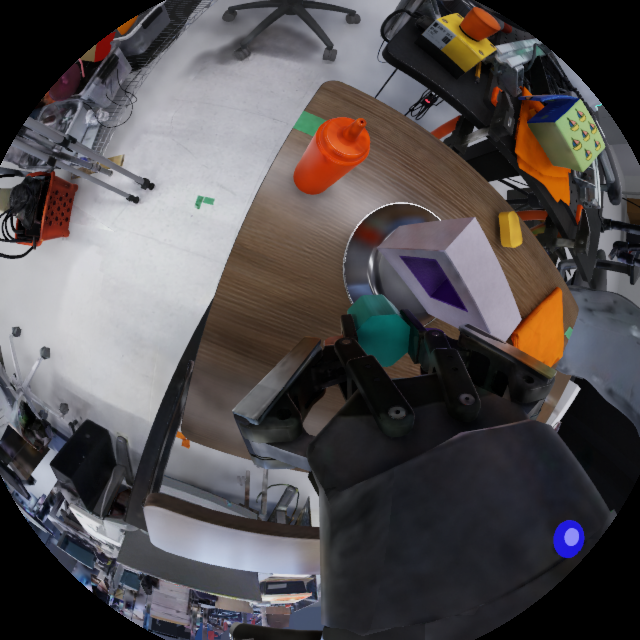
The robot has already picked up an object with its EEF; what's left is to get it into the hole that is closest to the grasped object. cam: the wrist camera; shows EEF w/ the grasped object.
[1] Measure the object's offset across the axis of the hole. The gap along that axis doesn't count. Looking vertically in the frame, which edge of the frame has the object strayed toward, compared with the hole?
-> The top edge

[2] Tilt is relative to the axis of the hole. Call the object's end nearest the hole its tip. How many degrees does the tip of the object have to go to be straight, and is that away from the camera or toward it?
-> 12°, away from the camera

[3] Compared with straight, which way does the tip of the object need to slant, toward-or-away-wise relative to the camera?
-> Away from the camera
